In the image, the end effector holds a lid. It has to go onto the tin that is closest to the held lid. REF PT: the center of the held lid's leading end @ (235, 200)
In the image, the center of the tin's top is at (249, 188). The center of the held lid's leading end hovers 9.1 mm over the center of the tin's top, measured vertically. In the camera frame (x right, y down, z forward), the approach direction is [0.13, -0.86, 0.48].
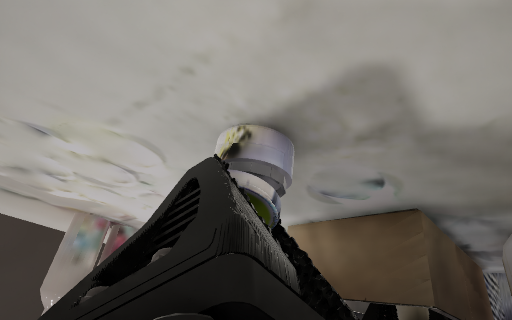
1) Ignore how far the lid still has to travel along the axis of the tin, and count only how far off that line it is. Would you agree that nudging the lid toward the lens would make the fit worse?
Yes

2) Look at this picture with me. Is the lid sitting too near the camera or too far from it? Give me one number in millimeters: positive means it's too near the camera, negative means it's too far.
+4.3 mm

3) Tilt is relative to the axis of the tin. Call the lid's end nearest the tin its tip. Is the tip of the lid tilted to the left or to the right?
The tip is tilted to the right.

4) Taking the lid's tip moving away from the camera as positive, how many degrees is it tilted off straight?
17.4°

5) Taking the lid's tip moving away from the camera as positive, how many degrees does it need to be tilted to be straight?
-17.4°

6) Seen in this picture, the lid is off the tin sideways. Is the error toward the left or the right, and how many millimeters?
Toward the left, 5.7 mm

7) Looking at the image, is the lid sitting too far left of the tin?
Yes

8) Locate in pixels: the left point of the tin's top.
(213, 182)

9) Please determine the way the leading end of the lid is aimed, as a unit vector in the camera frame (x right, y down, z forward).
[0.15, -0.67, 0.72]

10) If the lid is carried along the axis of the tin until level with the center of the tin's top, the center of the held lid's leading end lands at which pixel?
(238, 182)

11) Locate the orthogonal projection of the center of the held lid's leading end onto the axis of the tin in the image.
(246, 205)

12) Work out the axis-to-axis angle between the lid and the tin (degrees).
17.6°
